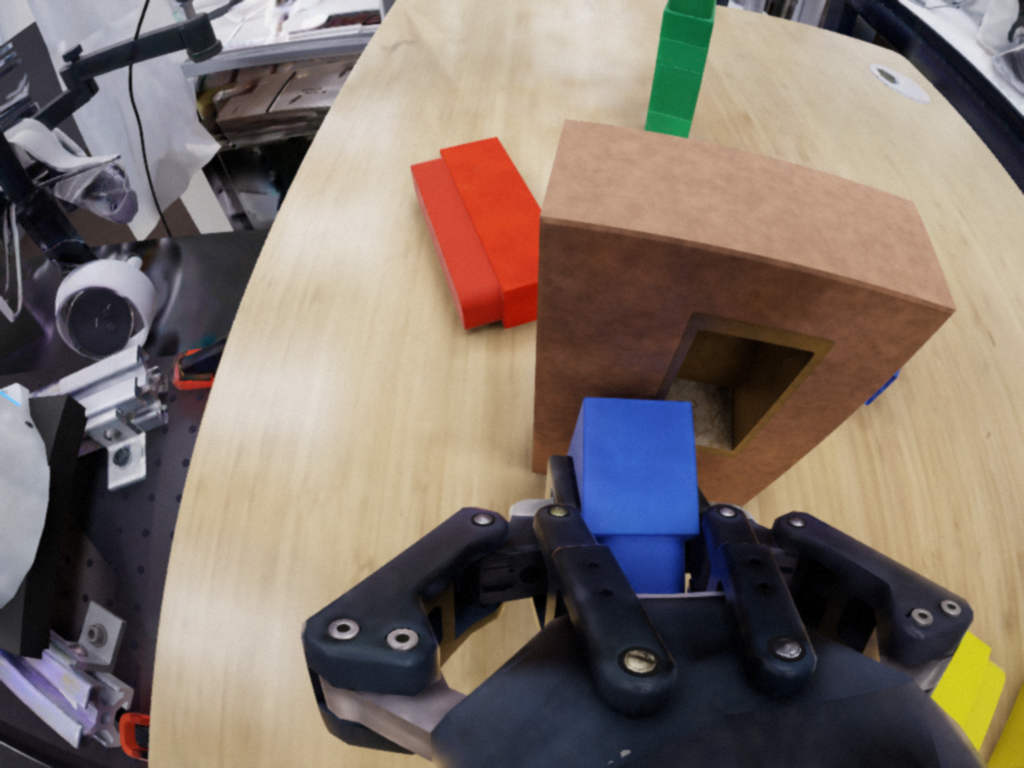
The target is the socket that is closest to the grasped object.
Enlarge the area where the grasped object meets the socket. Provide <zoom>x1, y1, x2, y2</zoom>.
<zoom>390, 190, 900, 700</zoom>
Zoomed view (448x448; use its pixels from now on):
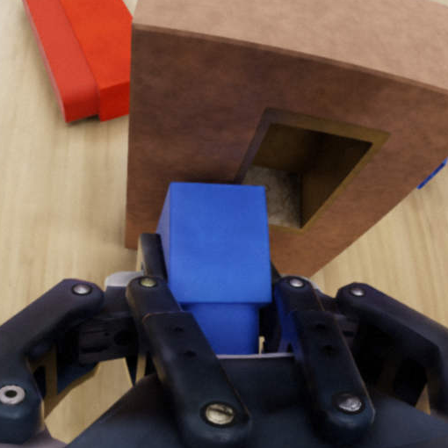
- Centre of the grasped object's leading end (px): [201, 217]
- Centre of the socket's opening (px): [289, 185]
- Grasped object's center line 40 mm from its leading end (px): [201, 323]
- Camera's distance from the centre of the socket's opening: 15.8 cm
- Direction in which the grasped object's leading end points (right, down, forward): [0.06, -0.90, 0.43]
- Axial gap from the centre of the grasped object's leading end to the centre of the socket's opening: 0.0046 m
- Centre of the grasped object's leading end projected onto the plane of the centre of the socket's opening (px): [202, 206]
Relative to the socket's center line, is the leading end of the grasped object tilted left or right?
Left
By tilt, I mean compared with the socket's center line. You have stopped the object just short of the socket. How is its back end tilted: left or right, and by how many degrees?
Right, 7.3°
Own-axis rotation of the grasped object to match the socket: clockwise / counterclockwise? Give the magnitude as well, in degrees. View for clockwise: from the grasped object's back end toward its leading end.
Counterclockwise, 1.2°
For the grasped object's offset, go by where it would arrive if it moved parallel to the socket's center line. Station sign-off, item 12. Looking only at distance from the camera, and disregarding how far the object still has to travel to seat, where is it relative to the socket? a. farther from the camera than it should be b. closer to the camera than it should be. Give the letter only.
a
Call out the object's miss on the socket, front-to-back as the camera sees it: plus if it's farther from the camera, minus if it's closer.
+20.3 mm
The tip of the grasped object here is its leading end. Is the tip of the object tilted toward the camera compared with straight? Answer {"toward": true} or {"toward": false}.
{"toward": true}
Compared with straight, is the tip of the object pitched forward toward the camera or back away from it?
The tip is pitched forward toward the camera.
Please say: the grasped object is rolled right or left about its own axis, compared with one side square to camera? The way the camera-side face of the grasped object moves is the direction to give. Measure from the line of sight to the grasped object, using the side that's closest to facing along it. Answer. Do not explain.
Right
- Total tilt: 9.2°
